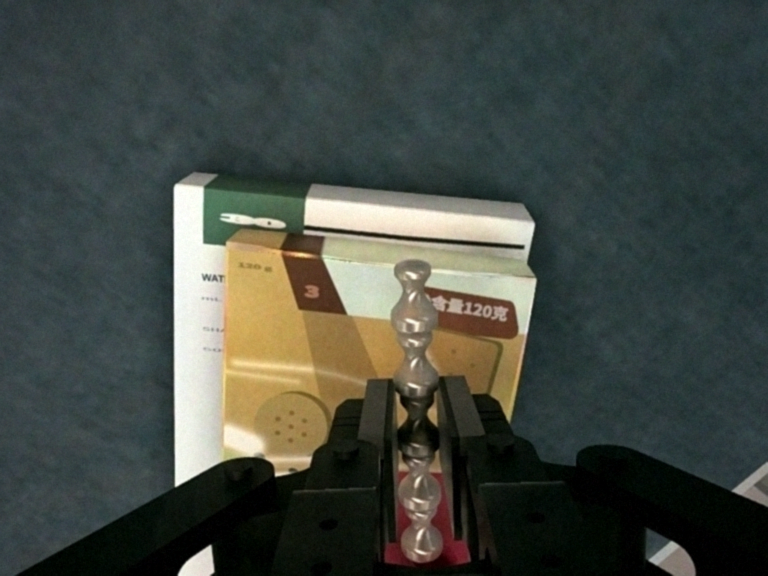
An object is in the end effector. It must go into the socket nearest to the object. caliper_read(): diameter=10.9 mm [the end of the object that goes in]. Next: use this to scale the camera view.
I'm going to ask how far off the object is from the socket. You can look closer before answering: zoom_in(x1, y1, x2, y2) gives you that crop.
zoom_in(330, 386, 520, 576)
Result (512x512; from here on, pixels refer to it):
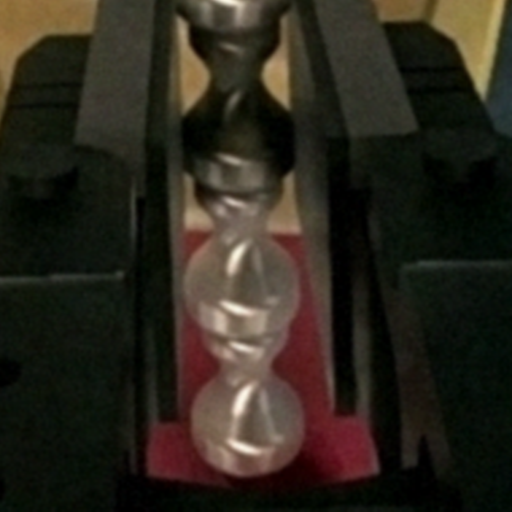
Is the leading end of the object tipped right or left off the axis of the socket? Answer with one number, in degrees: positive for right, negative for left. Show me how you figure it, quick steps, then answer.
Leading end at (248, 441)
30 mm back along its center line: (239, 180)
If it were straight, that would be at (286, 183)
The difference has a component of 46.8 px left
At about 10.88 px/mm, that's 46.8 / 10.88 = 4.3 mm
Its tail end leans asin(4.3 / 30) = 8° that way, so its leading end points right
Final answer: 8
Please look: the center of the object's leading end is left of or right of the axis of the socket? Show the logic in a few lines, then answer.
Leading end at (248, 441), socket at (281, 464)
Gap along the axis ≈ 2.3 mm
Pushed straight in, it lands at (245, 459)
Its miss has a component of 36.3 px left
Scale that way ≈ 10.22 px/mm
Offset = 36.3 / 10.22 = 3.6 mm
Final answer: left
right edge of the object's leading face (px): (303, 445)
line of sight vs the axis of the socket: 48 degrees
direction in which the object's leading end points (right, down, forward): [0.05, 0.94, 0.33]
